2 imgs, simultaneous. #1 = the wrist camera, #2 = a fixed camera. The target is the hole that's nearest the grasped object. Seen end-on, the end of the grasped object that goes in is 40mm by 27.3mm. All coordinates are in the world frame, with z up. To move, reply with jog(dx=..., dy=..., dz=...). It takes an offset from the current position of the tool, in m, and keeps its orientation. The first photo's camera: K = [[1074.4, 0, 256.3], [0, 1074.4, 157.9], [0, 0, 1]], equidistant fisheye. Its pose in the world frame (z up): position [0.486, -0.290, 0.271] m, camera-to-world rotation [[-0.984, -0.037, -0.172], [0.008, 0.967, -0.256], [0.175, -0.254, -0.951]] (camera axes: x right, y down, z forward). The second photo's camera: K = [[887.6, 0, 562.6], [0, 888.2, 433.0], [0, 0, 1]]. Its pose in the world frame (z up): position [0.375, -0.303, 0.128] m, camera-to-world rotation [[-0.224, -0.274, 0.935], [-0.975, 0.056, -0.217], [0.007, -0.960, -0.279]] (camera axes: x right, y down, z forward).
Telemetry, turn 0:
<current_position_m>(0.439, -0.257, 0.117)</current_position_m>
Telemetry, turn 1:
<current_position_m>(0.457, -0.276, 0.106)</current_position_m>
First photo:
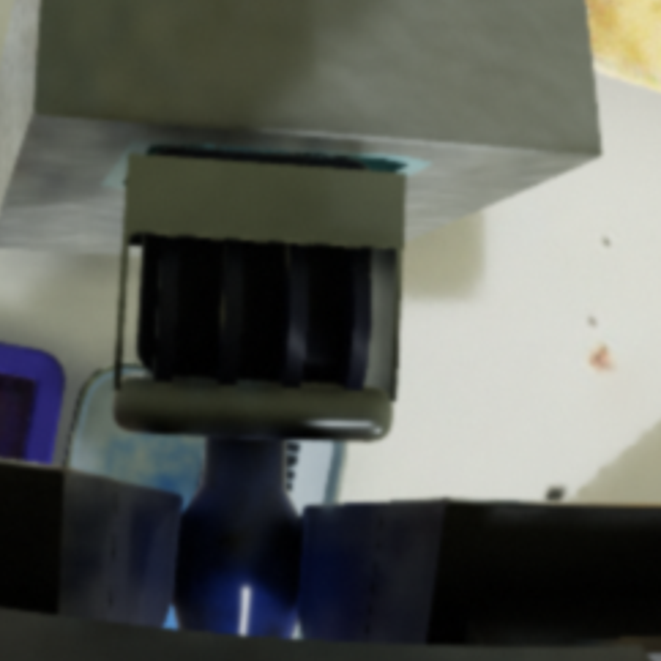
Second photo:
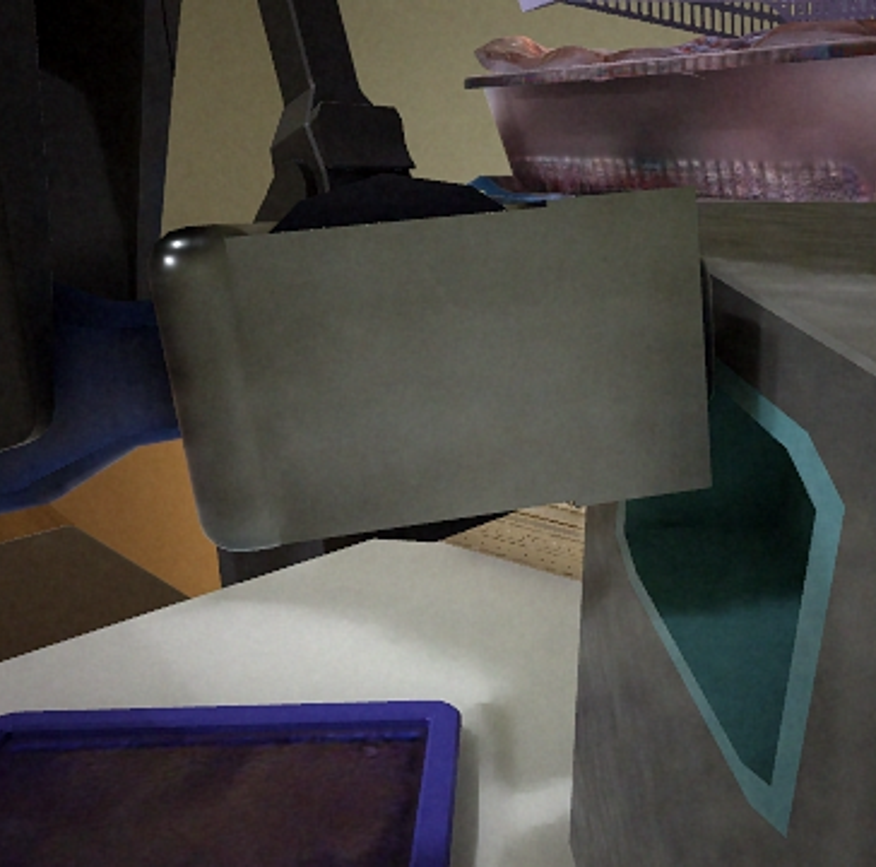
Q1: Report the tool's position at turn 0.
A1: (0.439, -0.257, 0.117)
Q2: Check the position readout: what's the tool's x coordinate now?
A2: 0.457 m
